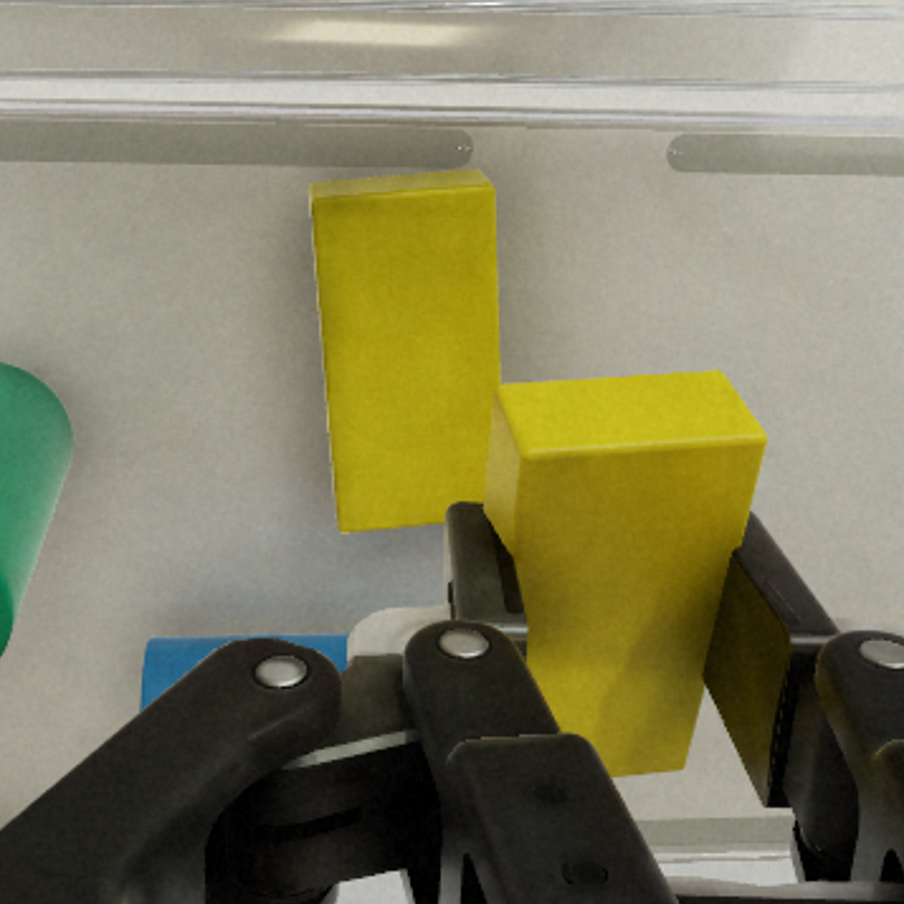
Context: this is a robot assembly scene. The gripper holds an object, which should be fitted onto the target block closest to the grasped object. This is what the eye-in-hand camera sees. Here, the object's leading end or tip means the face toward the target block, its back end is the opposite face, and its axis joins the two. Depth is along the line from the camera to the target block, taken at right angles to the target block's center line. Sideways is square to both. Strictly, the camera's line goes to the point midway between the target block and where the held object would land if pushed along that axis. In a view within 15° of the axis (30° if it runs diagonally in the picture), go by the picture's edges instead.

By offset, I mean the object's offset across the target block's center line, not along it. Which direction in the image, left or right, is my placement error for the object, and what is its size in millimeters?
Right, 11.6 mm

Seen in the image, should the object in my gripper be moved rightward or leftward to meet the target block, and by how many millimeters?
Leftward, 11.6 mm

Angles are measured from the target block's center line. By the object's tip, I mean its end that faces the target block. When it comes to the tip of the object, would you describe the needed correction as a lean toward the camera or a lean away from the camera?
Away

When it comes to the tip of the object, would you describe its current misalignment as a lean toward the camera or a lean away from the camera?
Toward

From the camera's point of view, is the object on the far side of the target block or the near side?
The far side

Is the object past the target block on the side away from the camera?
Yes

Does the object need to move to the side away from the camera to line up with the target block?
No

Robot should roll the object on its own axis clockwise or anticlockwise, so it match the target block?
anticlockwise
